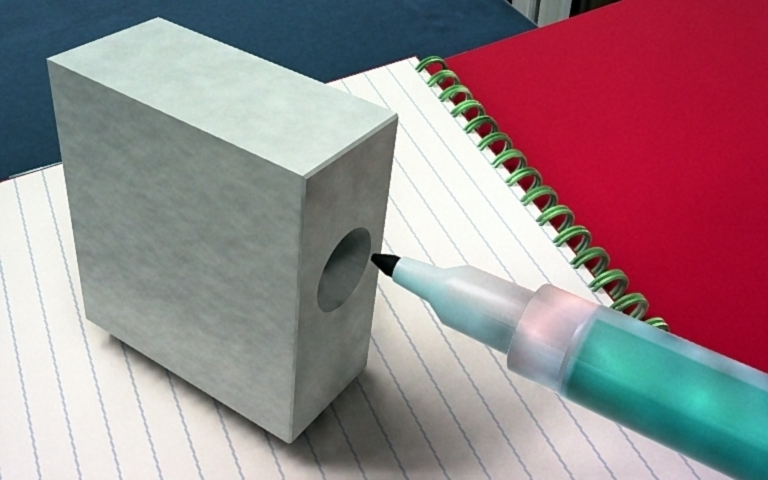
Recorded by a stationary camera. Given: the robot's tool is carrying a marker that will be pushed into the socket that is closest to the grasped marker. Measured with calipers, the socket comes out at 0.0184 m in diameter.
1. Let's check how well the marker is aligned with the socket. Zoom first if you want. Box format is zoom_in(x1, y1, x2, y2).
zoom_in(230, 0, 690, 460)
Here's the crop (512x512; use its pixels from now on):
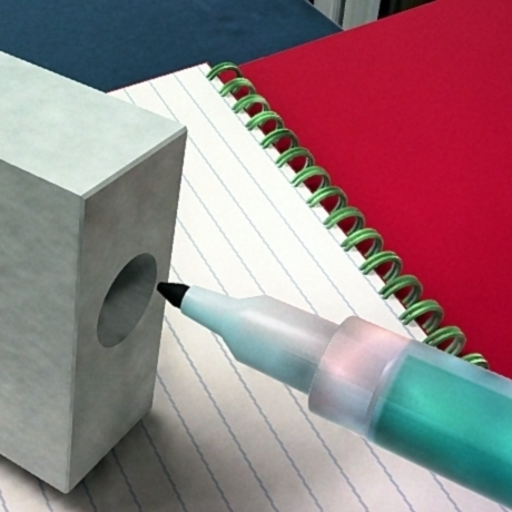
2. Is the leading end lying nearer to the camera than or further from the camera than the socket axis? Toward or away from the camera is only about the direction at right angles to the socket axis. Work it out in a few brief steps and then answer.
Leading end at (159, 286), socket at (128, 300)
Gap along the axis ≈ 6.9 mm
Pushed straight in, it lands at (125, 269)
Its miss has a component of 15.9 px nearer to the camera
Scale that way ≈ 2.37 px/mm
Offset = 15.9 / 2.37 = 6.7 mm
So: nearer
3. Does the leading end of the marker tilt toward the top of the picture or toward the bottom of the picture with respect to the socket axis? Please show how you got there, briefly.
Leading end at (159, 286)
50 mm back along its center line: (443, 414)
If it were straight, that would be at (441, 423)
The difference has a component of 9.1 px toward the top of the picture
At about 6.83 px/mm, that's 9.1 / 6.83 = 1.3 mm
Its rear end leans asin(1.3 / 50) = 1° that way, so its leading end points toward the bottom of the picture
So: down
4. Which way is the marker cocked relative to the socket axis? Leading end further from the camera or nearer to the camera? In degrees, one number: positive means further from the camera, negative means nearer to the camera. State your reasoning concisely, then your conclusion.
If it were straight, the marker would be seen about 67° from end-on
It's seen about 65° from end-on
Its rear end leans 67 - 65 = 2° nearer to the camera, so its leading end points further from the camera
So: 2
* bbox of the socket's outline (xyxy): [97, 253, 156, 347]
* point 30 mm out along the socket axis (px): (276, 375)
